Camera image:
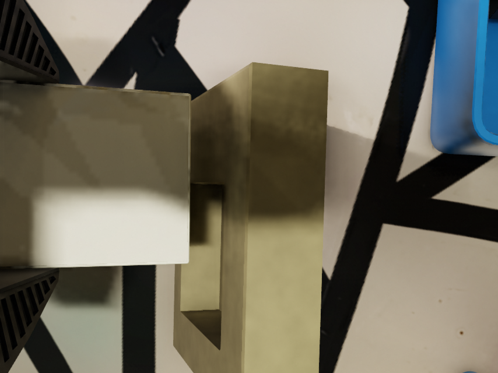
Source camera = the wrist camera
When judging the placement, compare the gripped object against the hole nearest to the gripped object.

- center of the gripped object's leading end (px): [171, 178]
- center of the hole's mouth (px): [199, 255]
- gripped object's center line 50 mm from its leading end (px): [33, 175]
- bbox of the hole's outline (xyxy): [180, 181, 224, 351]
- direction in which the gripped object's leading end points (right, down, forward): [0.93, -0.01, 0.38]
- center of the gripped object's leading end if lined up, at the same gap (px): [167, 256]
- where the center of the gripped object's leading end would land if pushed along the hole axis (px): [204, 179]
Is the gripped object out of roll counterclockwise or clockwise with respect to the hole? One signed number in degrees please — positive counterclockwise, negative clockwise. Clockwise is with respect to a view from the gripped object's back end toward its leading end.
-1
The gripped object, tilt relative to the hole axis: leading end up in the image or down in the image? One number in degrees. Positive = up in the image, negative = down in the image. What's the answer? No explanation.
+1
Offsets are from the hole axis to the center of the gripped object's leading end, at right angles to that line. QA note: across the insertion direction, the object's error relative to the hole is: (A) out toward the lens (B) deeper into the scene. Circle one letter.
A
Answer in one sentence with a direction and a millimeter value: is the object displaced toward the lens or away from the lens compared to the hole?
It is displaced 7 mm toward the lens.
